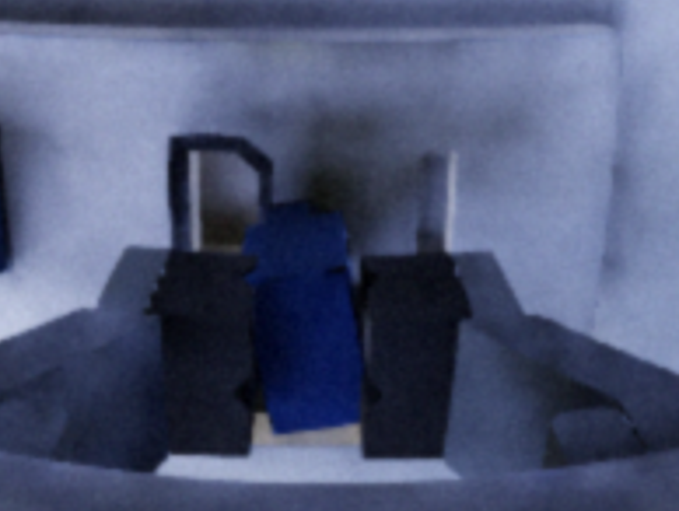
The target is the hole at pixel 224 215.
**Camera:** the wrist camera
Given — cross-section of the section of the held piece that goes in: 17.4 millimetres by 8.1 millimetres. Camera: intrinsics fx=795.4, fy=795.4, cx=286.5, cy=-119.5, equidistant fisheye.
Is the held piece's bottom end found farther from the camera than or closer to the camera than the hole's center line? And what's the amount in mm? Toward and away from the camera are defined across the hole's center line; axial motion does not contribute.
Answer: 4.2 mm farther
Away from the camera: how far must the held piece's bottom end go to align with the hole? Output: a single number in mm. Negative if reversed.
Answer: -4.2
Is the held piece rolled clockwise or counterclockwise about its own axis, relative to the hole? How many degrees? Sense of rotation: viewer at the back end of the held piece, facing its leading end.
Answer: 10 degrees counterclockwise
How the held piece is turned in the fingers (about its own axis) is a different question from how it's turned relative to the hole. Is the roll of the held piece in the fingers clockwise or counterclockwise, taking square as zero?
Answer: Counterclockwise
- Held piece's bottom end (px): (309, 257)
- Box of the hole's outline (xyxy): [188, 150, 258, 274]
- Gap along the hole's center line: 2.0 mm
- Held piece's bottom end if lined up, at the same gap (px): (222, 221)
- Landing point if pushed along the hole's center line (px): (309, 251)
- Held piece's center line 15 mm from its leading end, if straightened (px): (310, 312)
